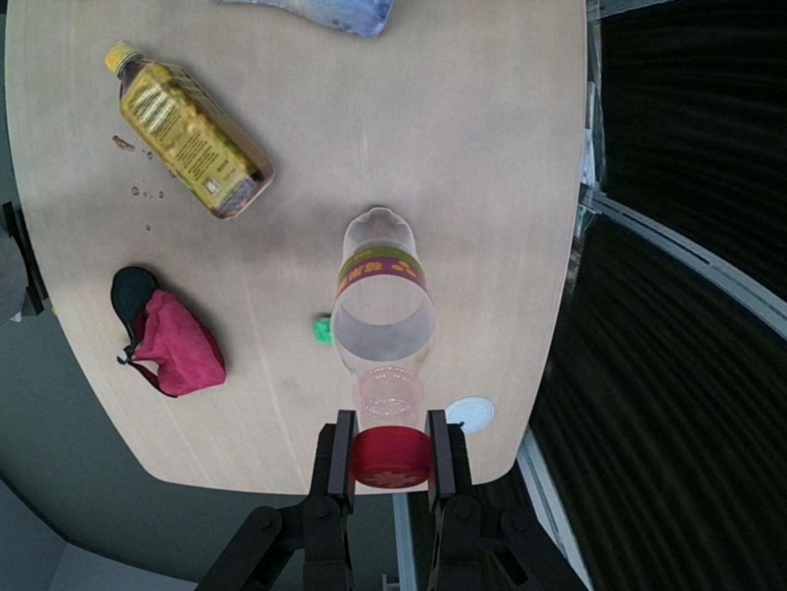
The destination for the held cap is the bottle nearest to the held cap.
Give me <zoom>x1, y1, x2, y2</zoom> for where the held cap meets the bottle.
<zoom>330, 360, 480, 510</zoom>
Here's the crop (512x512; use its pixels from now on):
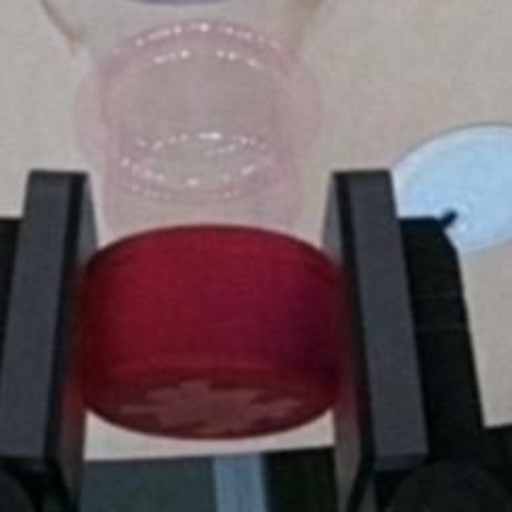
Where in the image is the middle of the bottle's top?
(203, 205)
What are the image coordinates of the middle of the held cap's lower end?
(209, 278)
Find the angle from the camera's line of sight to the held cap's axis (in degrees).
66 degrees
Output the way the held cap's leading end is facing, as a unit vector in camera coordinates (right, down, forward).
[0.00, -0.68, 0.73]
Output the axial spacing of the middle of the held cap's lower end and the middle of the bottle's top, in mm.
11.4 mm
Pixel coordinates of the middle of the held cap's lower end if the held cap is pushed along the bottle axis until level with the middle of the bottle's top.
(204, 207)
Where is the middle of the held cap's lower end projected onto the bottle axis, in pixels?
(208, 276)
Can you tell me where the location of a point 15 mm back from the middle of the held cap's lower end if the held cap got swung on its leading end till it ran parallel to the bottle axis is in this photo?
(218, 383)
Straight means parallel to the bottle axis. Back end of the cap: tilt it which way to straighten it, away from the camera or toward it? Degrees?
Toward the camera, 15°
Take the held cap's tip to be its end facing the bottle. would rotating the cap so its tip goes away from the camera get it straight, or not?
yes
